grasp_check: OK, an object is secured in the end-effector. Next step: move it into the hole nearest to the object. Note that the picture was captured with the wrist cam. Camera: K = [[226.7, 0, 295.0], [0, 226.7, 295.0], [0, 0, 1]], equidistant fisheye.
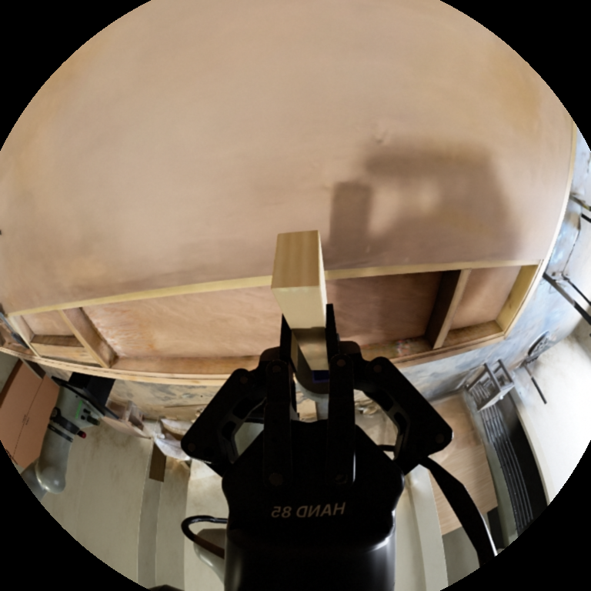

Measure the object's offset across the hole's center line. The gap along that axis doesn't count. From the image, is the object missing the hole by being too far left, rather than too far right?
Yes

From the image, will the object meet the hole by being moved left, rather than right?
No

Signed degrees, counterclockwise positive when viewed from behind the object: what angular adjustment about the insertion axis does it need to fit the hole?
+5

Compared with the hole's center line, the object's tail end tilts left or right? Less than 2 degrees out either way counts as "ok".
left

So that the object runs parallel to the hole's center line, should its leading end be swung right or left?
left

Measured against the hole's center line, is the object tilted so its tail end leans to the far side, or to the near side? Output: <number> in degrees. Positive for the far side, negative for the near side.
-8

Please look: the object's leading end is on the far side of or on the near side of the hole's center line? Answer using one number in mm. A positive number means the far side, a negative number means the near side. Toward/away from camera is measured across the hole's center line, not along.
5.6

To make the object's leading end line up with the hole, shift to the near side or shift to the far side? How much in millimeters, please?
5.6 mm to the near side
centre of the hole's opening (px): [323, 364]
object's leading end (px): [320, 355]
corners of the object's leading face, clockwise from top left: [311, 340], [330, 340], [330, 369], [311, 370]
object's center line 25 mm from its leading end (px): [319, 348]
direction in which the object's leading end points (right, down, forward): [0.17, 0.51, 0.85]
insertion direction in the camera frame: [0.09, 0.62, 0.78]

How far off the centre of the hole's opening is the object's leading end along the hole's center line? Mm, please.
Can't tell exactly from this far: roughly 0 to 21 mm. A closer look would settle it.
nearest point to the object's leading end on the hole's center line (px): [323, 359]
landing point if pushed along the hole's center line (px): [320, 360]
